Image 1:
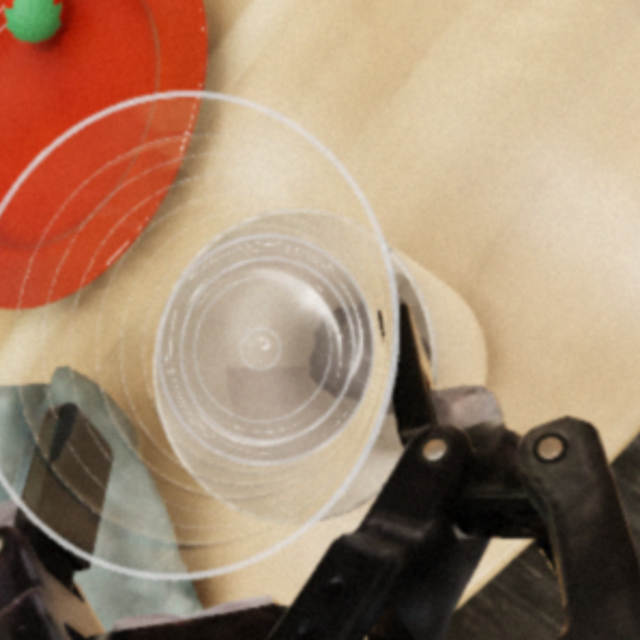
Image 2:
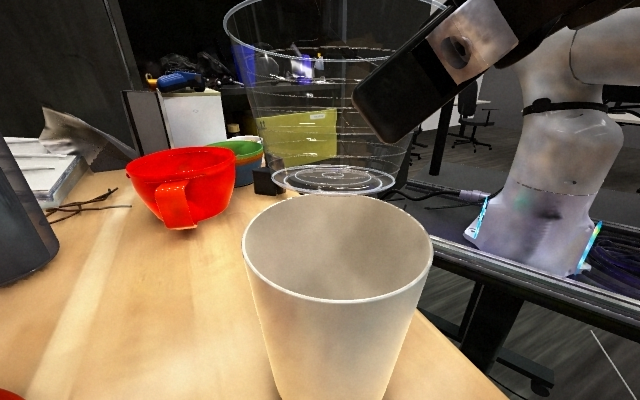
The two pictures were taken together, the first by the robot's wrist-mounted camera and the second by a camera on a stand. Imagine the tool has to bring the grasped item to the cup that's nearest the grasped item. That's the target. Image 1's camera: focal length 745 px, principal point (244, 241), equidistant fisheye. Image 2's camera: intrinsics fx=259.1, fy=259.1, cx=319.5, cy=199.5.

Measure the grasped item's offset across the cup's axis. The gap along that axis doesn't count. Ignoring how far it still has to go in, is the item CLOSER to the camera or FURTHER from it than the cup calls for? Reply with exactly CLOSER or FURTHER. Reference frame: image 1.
CLOSER
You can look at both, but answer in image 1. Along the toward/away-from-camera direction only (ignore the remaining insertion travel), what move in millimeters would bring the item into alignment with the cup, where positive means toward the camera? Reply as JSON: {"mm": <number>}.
{"mm": -7.6}
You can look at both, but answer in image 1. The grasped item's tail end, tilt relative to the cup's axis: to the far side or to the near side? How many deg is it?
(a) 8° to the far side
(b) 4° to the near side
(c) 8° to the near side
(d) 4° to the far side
c
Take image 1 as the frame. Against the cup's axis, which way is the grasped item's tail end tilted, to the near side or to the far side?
Near side
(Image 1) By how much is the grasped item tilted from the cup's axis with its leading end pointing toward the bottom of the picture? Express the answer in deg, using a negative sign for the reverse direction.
2
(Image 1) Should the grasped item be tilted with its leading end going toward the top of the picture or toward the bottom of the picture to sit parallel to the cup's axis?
Up
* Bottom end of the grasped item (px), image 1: (265, 350)
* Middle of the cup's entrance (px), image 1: (281, 365)
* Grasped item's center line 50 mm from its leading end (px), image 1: (183, 335)
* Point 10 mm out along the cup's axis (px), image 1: (265, 365)
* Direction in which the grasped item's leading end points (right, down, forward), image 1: [0.37, 0.19, 0.91]
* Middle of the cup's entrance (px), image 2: (335, 230)
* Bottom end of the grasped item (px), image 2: (333, 181)
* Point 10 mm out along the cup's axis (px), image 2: (335, 214)
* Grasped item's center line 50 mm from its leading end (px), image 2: (336, 77)
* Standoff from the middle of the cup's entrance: 0.0248 m
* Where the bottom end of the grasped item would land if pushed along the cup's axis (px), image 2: (331, 222)
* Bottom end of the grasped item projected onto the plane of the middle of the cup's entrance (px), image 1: (303, 351)
